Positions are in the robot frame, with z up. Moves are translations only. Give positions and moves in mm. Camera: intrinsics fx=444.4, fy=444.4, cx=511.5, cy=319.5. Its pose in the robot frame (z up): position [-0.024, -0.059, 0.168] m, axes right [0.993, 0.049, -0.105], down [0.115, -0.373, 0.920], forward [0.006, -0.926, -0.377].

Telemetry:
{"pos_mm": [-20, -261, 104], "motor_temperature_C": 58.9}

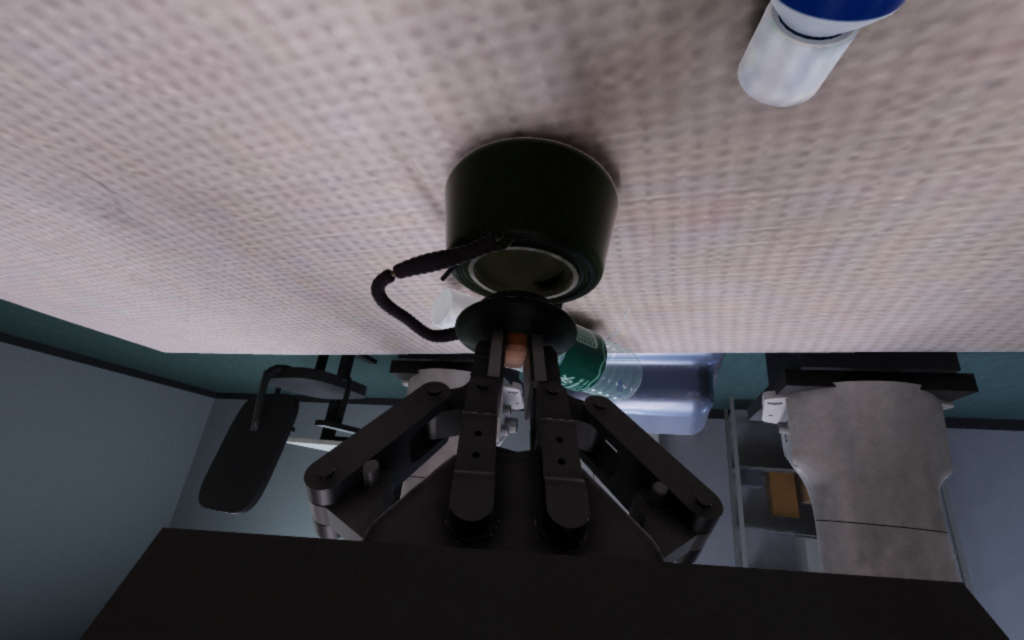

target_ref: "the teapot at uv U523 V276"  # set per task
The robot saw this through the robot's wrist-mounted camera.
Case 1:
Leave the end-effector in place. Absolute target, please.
[-20, -261, 104]
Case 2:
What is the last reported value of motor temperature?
58.9 C
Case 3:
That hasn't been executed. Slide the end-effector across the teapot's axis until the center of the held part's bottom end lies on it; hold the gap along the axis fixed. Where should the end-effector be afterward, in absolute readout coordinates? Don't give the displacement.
[-19, -261, 104]
